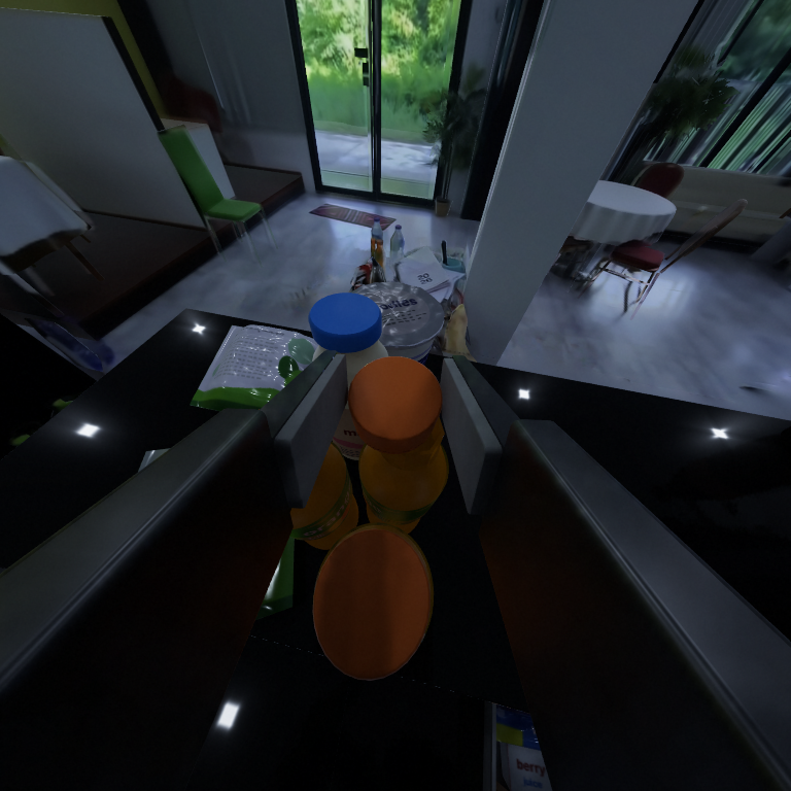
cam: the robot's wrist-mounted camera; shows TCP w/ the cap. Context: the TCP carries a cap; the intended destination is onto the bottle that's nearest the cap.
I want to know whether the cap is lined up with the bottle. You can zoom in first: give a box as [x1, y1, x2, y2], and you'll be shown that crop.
[330, 300, 490, 460]
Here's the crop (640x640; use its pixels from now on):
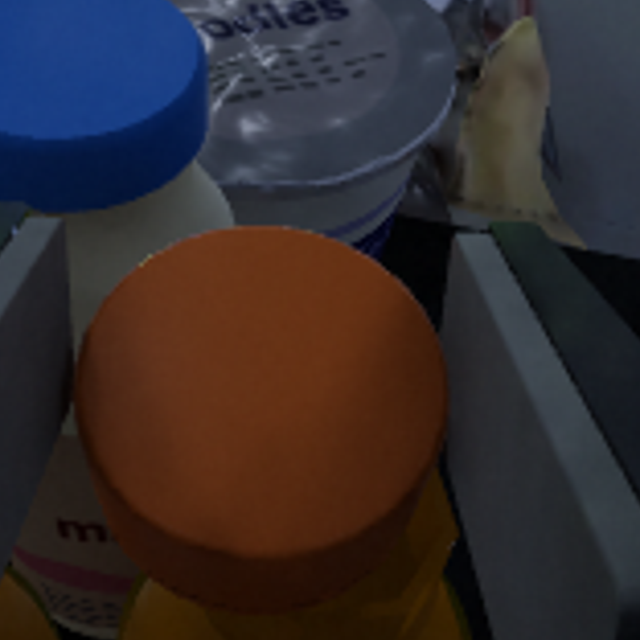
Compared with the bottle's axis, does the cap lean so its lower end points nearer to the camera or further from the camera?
Further
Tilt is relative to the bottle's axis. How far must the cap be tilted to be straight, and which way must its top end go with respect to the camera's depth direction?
9.9 degrees, top end away from the camera
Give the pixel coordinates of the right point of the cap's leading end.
(419, 480)
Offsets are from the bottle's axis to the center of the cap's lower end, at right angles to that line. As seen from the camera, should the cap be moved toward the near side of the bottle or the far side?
near
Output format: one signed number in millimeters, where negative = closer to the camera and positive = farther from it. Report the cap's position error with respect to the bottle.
1.4
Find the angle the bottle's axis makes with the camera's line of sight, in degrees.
29.8°
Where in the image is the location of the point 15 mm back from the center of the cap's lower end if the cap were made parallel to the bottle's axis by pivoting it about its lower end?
(266, 363)
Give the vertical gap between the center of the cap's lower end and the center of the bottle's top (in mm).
5.1 mm
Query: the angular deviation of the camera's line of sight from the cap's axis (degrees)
22.2°
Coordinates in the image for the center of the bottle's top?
(327, 505)
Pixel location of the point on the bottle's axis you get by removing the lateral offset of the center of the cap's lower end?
(333, 479)
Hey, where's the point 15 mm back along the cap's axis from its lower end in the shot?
(261, 388)
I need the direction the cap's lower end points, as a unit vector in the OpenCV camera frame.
[-0.03, 0.44, 0.90]
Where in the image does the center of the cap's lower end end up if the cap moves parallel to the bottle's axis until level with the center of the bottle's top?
(254, 481)
